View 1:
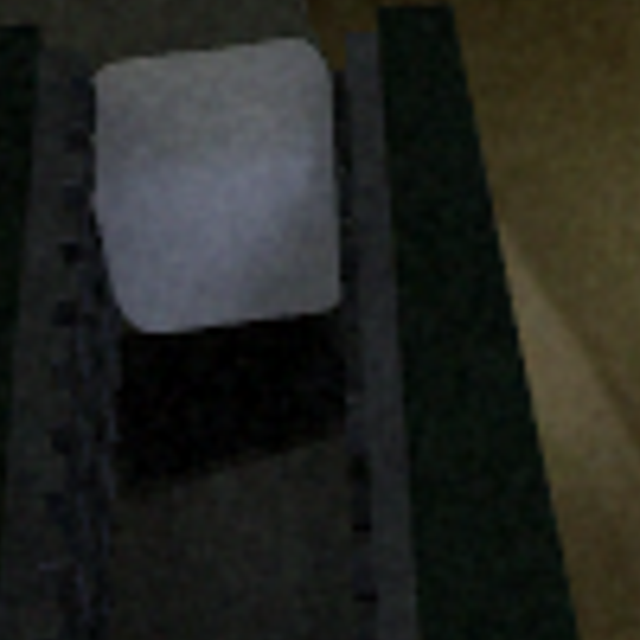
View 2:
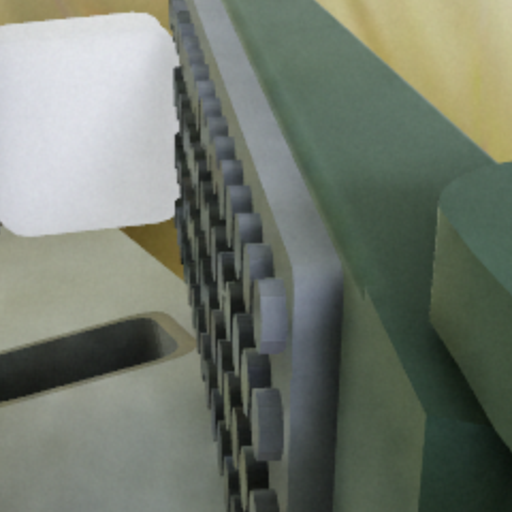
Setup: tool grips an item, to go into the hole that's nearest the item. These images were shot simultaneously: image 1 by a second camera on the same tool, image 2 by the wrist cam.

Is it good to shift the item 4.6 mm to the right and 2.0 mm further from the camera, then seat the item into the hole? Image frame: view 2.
Not yet. That move goes the wrong way. Tilt the item's back end 8° to the left and 6° further from the camera, pivoting on its leading end. Twist it 5° anticlockwise, as seen from its back end. Move the item 4.6 mm to the left and 2.0 mm further from the camera. Then push it straight in.

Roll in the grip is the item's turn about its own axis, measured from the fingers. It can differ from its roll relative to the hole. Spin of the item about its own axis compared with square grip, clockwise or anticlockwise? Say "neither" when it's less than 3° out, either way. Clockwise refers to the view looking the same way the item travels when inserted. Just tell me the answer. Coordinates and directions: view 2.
Anticlockwise
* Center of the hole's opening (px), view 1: [217, 380]
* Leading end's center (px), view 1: [235, 266]
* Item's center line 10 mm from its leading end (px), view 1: [218, 168]
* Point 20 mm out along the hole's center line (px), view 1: [140, 184]
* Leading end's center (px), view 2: [88, 216]
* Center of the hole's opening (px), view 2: [69, 358]
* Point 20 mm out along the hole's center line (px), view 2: [16, 141]
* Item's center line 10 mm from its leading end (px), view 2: [79, 101]
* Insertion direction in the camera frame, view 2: [0.22, 0.93, 0.31]
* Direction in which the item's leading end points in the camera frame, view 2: [0.08, 0.91, 0.41]
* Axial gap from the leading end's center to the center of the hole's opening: 12.6 mm
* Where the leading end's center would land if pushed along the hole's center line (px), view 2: [120, 352]
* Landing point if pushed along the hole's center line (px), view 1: [279, 387]
